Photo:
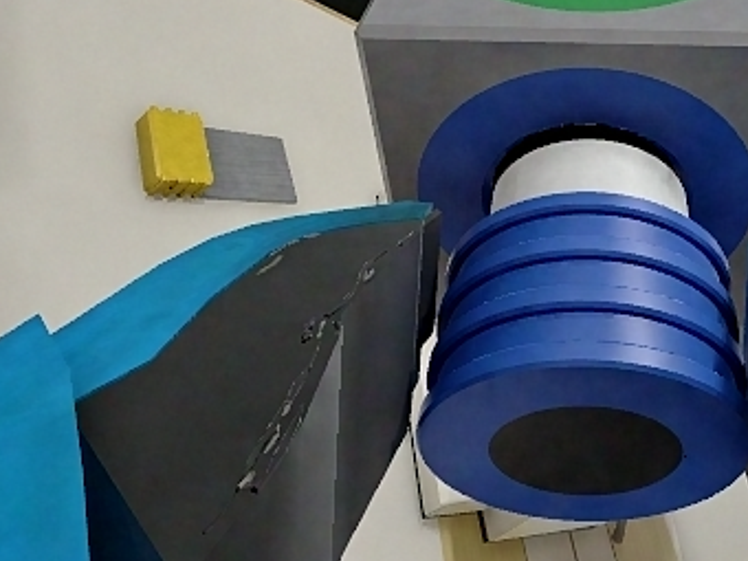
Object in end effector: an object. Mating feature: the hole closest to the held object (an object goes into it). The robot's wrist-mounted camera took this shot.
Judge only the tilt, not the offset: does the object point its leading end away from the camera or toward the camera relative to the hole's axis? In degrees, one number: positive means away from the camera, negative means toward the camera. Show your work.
If it were straight, the object would be seen about 47° from end-on
It's seen about 50° from end-on
Its back end leans 50 - 47 = 3° away from the camera, so its leading end points toward the camera
=> -3
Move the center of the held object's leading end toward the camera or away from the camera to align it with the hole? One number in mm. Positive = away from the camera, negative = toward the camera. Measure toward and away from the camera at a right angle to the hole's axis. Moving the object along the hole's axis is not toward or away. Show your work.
Leading end at (589, 203), hole at (586, 202)
Gap along the axis ≈ 2.7 mm
Pushed straight in, it lands at (589, 191)
Its miss has a component of 10.7 px toward the camera
Scale that way ≈ 4.12 px/mm
Offset = 10.7 / 4.12 = 2.6 mm
=> 2.6
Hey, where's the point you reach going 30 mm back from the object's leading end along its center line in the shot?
(586, 382)
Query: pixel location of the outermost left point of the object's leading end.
(493, 201)
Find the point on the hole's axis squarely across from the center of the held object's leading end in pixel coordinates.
(586, 214)
